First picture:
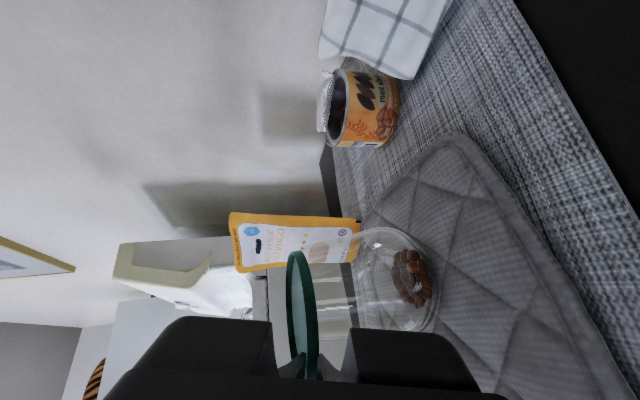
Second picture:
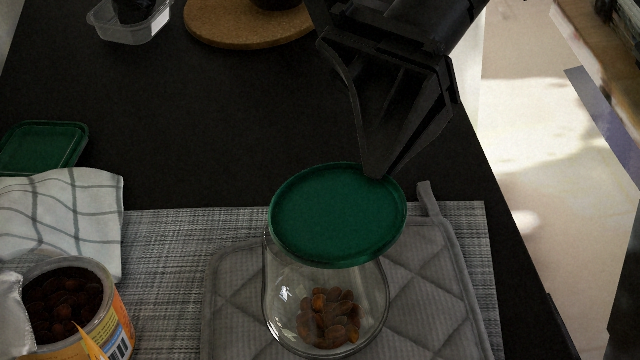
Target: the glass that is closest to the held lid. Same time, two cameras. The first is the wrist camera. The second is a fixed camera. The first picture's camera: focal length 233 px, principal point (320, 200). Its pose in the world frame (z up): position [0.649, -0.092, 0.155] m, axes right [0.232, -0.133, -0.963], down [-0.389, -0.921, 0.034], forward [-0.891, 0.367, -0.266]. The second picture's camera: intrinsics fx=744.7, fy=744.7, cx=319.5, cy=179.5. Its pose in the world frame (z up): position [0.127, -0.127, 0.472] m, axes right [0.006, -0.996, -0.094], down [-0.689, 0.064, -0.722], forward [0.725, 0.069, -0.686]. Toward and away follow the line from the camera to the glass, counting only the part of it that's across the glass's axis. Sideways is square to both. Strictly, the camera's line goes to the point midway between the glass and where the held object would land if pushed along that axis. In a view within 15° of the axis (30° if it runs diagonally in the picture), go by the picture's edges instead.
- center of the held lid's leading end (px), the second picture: (336, 215)
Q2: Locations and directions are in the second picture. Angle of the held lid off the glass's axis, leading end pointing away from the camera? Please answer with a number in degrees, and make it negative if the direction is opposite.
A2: -1.1
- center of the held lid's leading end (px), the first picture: (302, 312)
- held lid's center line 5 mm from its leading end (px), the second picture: (336, 209)
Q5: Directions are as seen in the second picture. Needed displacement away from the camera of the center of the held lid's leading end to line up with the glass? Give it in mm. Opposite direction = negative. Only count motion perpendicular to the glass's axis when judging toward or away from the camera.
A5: -5.0
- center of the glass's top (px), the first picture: (304, 290)
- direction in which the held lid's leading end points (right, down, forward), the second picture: [0.11, 0.73, 0.67]
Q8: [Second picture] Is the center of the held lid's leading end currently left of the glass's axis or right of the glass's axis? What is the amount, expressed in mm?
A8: right, 15.1 mm
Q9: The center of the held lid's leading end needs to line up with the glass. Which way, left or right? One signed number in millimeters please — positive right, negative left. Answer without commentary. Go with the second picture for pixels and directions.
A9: -15.1
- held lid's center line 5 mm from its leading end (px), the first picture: (295, 313)
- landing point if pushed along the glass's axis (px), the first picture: (307, 311)
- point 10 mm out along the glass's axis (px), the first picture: (291, 292)
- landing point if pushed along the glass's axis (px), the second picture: (337, 219)
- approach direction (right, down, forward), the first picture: [0.96, -0.03, 0.27]
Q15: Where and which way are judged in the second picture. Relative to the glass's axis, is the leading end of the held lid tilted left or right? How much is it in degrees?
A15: right, 1.0°
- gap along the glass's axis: 4.0 mm
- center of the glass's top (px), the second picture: (314, 228)
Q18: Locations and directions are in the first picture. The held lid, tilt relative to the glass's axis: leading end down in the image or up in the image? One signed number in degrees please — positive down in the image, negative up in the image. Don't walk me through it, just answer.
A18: 1.0
